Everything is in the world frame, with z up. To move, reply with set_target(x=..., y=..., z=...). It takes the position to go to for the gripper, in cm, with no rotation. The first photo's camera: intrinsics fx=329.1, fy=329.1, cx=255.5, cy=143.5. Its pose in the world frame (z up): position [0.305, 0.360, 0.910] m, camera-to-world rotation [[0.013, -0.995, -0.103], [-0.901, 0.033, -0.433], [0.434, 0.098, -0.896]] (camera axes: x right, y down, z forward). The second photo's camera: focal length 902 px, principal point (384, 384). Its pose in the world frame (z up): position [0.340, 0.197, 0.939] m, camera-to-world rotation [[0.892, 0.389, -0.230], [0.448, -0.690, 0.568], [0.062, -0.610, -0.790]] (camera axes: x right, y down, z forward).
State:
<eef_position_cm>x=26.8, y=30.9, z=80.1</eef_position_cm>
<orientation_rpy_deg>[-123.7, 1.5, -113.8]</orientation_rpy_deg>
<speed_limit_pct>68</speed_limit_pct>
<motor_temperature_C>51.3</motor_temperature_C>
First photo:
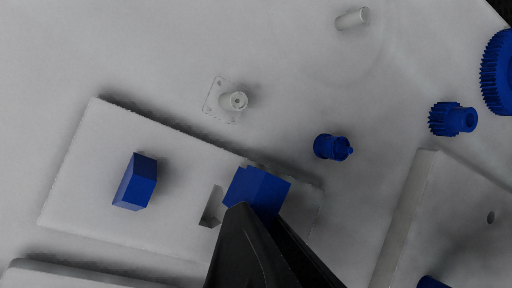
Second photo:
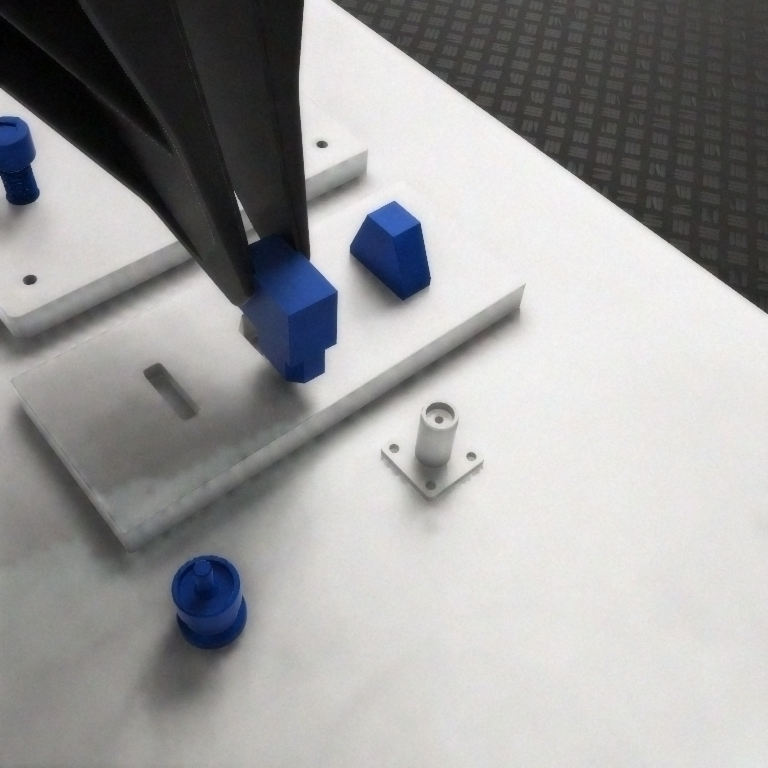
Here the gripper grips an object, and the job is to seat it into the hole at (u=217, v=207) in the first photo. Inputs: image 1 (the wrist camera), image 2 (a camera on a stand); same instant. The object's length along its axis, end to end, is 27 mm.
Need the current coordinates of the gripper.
x=26.8, y=30.9, z=80.1
